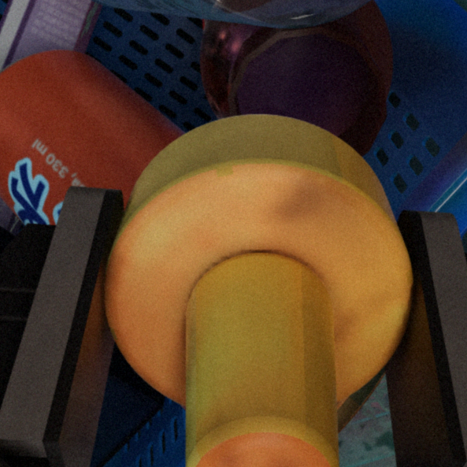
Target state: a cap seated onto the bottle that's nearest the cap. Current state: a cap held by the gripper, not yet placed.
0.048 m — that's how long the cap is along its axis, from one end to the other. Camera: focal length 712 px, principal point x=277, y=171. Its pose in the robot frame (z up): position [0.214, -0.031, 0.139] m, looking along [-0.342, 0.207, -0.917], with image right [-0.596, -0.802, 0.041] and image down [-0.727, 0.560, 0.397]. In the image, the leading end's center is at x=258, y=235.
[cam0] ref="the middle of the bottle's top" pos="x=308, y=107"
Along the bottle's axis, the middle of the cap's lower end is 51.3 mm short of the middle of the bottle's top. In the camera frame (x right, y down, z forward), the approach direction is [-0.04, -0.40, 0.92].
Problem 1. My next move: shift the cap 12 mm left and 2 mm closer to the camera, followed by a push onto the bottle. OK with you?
No. That move goes the wrong way. Shift the cap 12 mm right and 2 mm closer to the camera. Then slide it straight on.

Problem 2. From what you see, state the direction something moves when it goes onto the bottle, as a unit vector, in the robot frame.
[0.00, 0.00, -1.00]

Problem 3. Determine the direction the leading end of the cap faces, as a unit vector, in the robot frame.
[0.01, -0.02, -1.00]

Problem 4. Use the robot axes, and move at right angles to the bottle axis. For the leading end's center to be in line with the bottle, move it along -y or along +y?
-y

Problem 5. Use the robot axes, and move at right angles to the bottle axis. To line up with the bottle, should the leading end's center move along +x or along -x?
-x

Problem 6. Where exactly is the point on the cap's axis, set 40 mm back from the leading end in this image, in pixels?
x=261, y=427

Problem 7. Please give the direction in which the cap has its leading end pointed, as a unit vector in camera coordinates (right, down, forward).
[-0.03, -0.42, 0.91]

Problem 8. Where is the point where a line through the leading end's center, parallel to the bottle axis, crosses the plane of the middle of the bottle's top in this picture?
x=254, y=123

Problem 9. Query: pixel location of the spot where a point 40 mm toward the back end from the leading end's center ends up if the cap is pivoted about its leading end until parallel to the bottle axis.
x=265, y=420

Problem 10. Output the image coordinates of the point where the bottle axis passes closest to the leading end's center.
x=335, y=212
